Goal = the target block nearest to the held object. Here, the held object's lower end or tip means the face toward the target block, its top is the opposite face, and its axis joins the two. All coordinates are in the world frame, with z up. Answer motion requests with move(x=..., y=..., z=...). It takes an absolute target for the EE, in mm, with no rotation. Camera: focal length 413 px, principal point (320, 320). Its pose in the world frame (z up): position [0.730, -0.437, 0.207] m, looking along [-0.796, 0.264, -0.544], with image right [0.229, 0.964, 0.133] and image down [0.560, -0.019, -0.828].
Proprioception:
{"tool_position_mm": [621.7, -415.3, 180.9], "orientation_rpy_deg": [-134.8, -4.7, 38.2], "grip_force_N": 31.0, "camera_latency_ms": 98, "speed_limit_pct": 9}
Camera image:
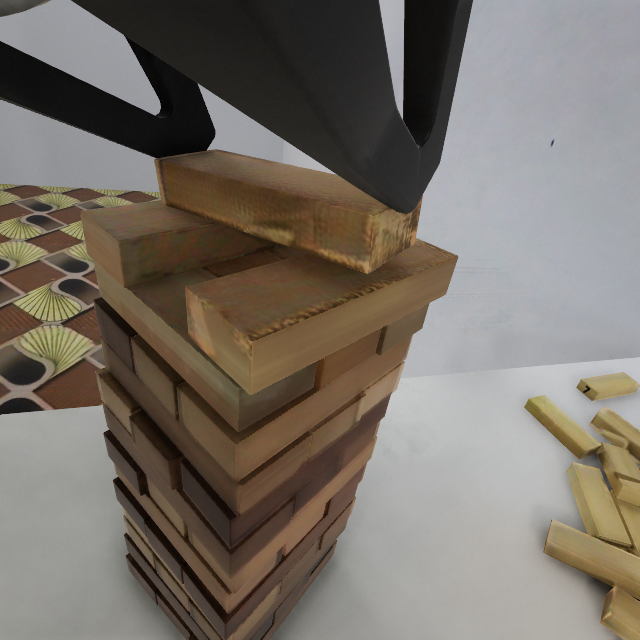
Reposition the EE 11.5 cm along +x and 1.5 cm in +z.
move(x=736.7, y=-415.3, z=195.9)
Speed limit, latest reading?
9%
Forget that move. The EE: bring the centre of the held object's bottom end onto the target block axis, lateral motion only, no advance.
move(x=622.4, y=-416.7, z=180.9)
